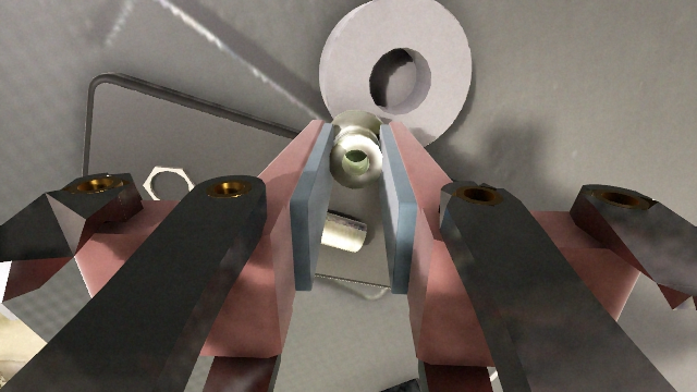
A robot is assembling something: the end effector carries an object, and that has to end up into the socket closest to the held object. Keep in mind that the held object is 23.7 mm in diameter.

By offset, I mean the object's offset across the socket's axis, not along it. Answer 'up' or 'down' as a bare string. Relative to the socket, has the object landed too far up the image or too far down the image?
down
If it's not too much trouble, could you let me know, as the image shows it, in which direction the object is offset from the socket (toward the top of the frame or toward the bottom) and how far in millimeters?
Toward the bottom of the frame, 18.8 mm
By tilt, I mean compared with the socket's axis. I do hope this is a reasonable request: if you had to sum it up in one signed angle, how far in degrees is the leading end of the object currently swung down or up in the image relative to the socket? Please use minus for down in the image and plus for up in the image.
-5°
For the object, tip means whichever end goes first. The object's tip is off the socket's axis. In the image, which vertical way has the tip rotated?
Down
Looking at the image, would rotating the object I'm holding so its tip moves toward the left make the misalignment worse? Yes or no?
No
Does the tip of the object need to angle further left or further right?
Further left
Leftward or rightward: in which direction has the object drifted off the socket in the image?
Leftward
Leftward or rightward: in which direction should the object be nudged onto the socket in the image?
Rightward
